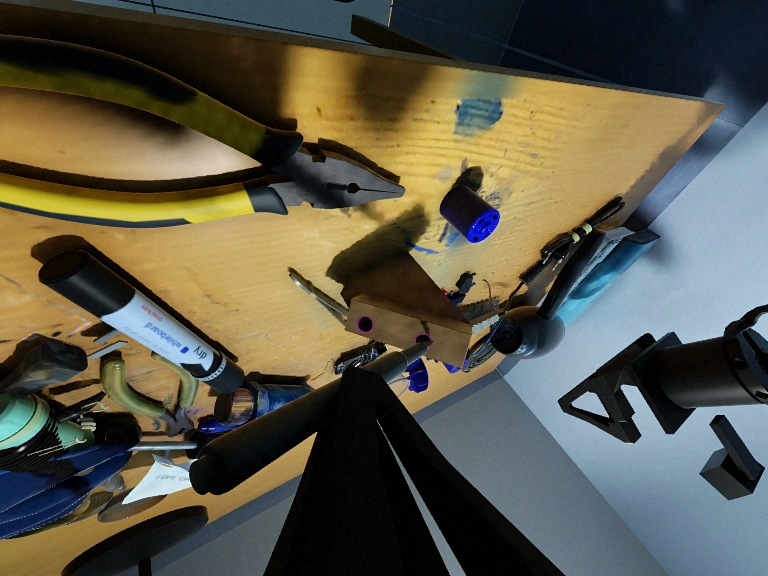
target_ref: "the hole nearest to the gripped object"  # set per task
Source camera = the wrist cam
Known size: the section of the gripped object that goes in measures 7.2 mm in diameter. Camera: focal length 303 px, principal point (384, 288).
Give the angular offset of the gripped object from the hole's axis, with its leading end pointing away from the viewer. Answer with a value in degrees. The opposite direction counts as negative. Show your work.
Leading end at (432, 342)
50 mm back along its center line: (394, 363)
If it were straight, that would be at (420, 377)
The difference has a component of 0.6 px toward the viewer
At about 2.15 px/mm, that's 0.6 / 2.15 = 0.3 mm
Its tail end leans asin(0.3 / 50) = 0° that way
Final answer: 0
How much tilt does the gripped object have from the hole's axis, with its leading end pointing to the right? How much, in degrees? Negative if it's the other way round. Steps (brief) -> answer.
Leading end at (432, 342)
50 mm back along its center line: (394, 363)
If it were straight, that would be at (420, 377)
The difference has a component of 28.8 px to the left
At about 2.35 px/mm, that's 28.8 / 2.35 = 12.3 mm
Its tail end leans asin(12.3 / 50) = 14° that way, so its leading end points to the right
Final answer: +14
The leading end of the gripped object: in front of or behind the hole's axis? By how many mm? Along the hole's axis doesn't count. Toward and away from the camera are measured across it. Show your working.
Leading end at (432, 342), hole at (423, 342)
Gap along the axis ≈ 2.1 mm
Pushed straight in, it lands at (432, 341)
Its miss has a component of 4.8 px toward the viewer
Scale that way ≈ 1.61 px/mm
Offset = 4.8 / 1.61 = 3.0 mm
Final answer: 3.0 mm in front
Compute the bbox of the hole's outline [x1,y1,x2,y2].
[415, 334, 431, 350]
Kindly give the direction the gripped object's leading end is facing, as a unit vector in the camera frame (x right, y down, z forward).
[0.47, -0.03, 0.88]
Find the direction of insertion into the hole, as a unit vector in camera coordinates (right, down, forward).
[0.25, -0.13, 0.96]
